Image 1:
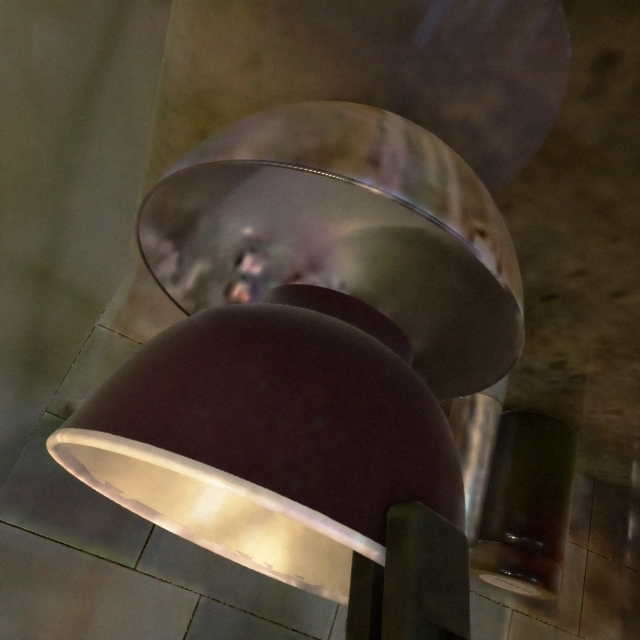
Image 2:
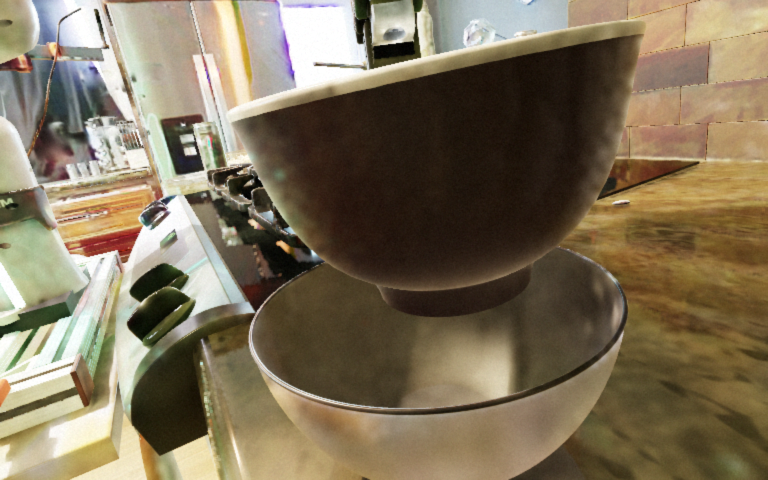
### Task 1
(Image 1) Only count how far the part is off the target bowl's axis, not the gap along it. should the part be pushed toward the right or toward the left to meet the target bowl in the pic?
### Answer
toward the left
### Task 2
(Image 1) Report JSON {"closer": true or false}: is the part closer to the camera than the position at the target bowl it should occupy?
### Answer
{"closer": false}
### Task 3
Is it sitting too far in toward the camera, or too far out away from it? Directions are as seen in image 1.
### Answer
Too far out away from it
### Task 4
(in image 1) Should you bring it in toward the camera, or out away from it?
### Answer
In toward the camera
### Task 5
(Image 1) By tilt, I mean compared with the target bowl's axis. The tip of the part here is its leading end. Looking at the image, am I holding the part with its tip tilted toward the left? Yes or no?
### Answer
No
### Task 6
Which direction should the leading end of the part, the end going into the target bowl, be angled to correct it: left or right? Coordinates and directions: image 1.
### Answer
left
